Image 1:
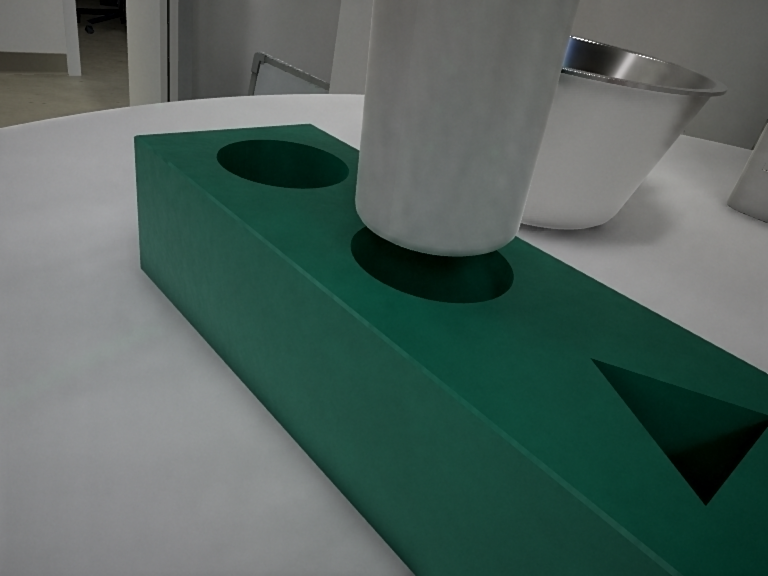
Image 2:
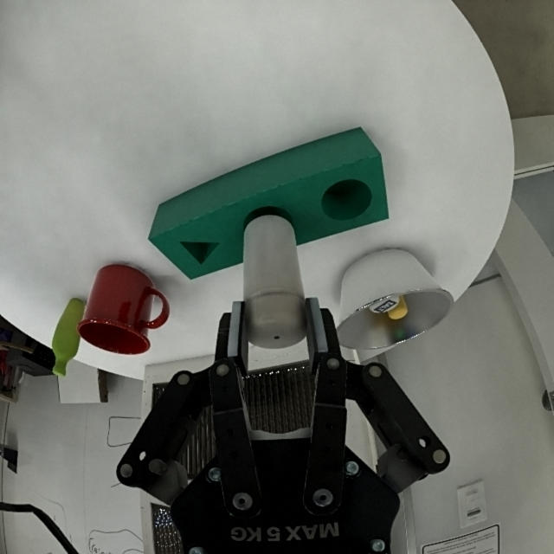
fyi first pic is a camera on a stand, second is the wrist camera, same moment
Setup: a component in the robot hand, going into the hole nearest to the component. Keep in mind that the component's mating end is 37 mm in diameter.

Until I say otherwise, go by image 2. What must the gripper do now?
Swing the component's rear end 4° away from the camera, pivoting on its leading end. Move the component 2 mm away from the camera. Then push it straight in.
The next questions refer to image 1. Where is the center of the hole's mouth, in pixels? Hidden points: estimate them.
(432, 256)
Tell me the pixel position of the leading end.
(435, 219)
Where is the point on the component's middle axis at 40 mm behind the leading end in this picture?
(469, 30)
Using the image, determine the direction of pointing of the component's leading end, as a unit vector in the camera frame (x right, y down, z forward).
[-0.11, 0.83, 0.54]
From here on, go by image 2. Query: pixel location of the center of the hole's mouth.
(268, 225)
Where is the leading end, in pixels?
(269, 233)
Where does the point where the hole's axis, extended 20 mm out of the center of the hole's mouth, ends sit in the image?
(270, 244)
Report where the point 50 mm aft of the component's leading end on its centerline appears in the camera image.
(272, 285)
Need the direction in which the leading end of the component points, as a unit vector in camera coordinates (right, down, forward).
[-0.06, -0.76, 0.65]
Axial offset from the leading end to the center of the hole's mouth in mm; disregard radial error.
10 mm
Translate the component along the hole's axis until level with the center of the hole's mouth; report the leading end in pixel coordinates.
(268, 224)
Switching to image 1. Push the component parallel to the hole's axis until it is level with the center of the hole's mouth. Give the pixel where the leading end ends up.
(426, 257)
